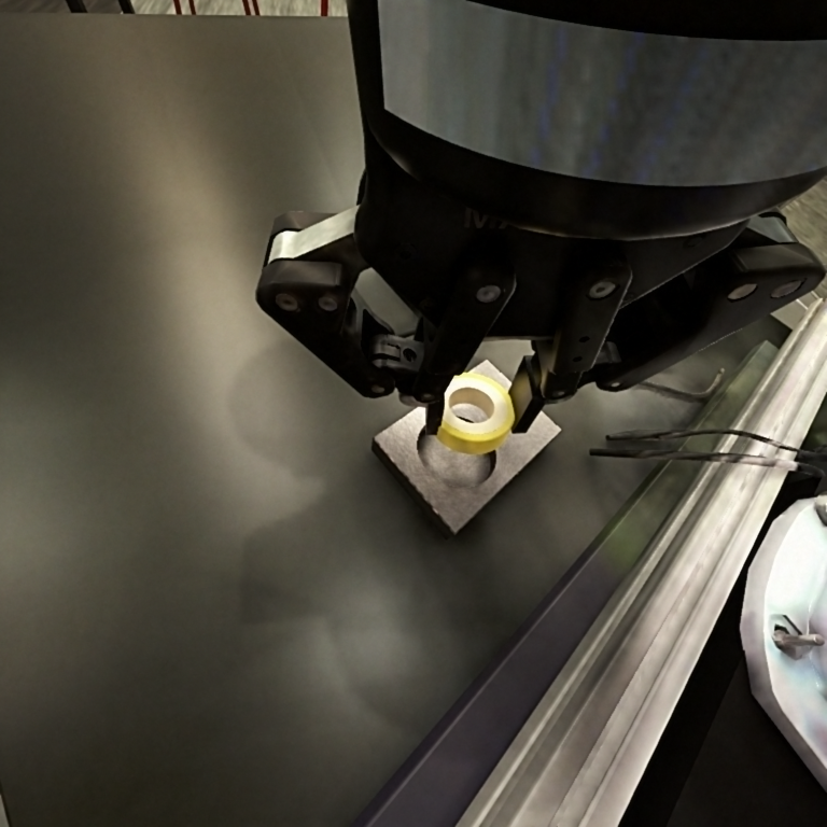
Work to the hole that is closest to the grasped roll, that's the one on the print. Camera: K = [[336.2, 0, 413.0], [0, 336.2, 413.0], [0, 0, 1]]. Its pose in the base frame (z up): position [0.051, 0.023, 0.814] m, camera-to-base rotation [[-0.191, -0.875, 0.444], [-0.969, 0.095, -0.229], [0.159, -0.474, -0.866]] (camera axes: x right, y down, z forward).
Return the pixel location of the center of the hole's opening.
(457, 449)
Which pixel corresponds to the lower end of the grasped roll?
(467, 420)
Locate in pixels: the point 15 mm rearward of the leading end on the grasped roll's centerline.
(472, 404)
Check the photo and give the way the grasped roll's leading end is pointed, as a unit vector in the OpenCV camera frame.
[-0.02, 0.53, 0.85]
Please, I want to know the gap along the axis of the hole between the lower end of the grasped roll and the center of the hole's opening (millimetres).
15.2 mm
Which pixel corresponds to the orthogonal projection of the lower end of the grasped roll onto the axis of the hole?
(465, 438)
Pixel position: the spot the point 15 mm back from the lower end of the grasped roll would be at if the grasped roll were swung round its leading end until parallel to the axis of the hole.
(476, 406)
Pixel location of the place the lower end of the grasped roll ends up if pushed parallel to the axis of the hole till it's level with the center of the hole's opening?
(459, 432)
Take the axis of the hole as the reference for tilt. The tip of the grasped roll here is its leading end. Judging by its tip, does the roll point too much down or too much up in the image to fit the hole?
down
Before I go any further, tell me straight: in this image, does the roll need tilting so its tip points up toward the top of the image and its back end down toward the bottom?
Yes
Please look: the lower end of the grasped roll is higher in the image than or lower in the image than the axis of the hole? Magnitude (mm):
Higher, 10.5 mm
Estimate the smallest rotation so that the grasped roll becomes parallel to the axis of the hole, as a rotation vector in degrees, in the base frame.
[7, -5, 0]
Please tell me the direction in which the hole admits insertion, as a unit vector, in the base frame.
[0.00, 0.00, -1.00]
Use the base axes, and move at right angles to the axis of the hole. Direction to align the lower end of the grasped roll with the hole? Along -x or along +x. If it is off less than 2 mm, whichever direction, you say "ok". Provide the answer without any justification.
-x
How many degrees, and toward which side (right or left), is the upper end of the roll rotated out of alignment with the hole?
8° to the left
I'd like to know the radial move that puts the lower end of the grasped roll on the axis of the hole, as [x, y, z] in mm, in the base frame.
[-9.9, 4.0, 0.0]
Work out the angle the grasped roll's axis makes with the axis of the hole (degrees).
9°
